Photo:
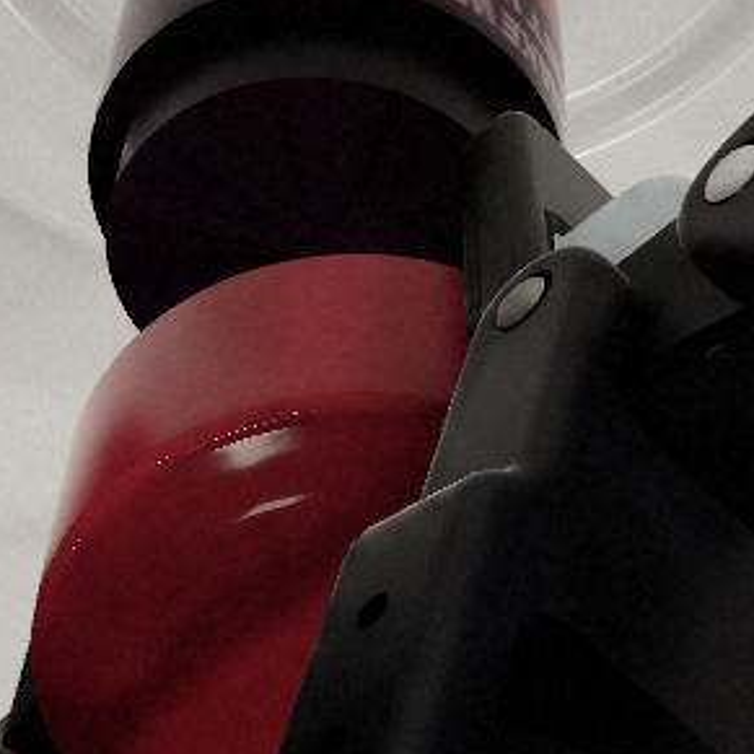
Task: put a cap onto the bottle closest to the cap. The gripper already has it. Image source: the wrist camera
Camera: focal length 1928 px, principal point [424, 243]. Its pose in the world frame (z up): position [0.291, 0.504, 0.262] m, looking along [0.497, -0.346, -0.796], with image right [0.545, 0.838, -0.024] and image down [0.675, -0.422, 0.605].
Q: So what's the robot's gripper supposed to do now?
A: Tilt the cap's tail end 3° left and 9° to the far side, pivoting on its leading end. Move the cap 5.4 mm left and 2.0 mm to the near side. Then push it straight on.

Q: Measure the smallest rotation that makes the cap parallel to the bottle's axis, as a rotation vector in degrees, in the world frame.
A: [8, 5, 0]

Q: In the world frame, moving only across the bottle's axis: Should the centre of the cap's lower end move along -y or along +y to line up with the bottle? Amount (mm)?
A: -y, 3.0 mm

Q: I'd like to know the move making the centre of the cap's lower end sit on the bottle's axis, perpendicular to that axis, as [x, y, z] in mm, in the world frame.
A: [-5.0, -3.0, 0.0]
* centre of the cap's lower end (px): [356, 503]
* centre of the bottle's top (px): [319, 258]
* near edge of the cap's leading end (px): [379, 251]
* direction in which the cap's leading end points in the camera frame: [-0.04, -0.48, 0.87]
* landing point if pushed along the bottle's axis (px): [372, 279]
